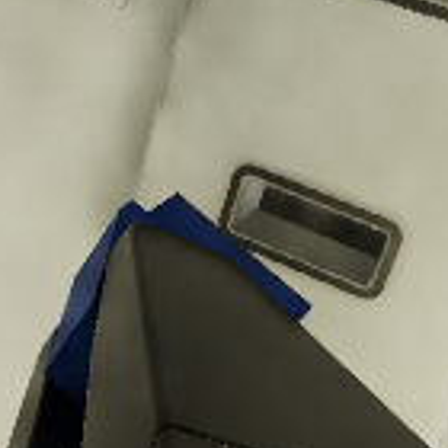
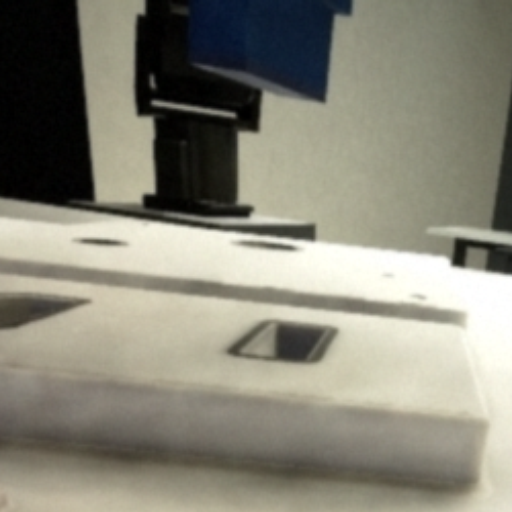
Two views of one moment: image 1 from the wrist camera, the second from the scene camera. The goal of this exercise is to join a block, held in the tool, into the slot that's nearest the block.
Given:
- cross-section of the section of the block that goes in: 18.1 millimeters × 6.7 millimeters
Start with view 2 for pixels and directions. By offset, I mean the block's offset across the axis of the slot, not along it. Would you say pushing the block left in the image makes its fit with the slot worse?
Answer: Yes
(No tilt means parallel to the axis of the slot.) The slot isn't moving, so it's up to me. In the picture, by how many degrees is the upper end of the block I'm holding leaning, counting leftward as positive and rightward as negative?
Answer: -4°
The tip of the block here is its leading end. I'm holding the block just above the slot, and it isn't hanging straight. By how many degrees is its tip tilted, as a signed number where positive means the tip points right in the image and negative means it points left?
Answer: -4°
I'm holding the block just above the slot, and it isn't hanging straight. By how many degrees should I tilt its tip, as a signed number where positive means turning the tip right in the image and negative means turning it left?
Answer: 4°
